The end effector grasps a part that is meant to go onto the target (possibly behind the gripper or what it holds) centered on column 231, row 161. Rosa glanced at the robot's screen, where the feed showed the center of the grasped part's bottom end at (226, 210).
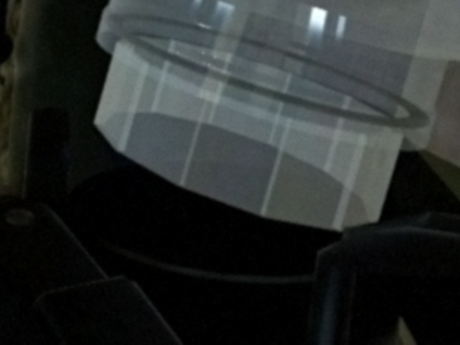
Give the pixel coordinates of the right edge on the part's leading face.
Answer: (401, 232)
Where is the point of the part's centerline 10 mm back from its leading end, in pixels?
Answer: (224, 268)
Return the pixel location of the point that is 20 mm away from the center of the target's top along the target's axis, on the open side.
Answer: (199, 271)
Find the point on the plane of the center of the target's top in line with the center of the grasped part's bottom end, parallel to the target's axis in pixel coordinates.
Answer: (238, 168)
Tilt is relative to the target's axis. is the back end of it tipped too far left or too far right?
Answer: right
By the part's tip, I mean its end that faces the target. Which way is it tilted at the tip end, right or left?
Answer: left
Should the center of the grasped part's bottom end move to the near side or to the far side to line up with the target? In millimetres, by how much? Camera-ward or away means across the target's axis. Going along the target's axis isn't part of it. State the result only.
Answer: 2.5 mm to the far side
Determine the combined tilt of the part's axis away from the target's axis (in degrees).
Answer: 14.2
